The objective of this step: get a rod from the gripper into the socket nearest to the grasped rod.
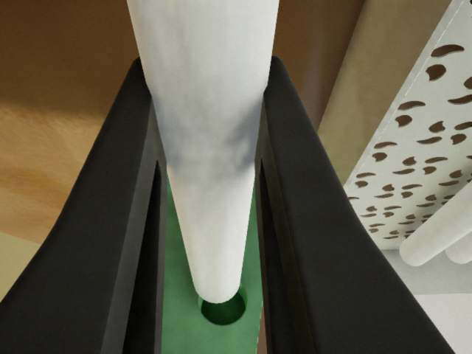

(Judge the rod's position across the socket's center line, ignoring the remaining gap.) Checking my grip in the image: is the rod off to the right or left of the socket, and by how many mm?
Left, 2.2 mm
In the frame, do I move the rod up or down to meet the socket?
down
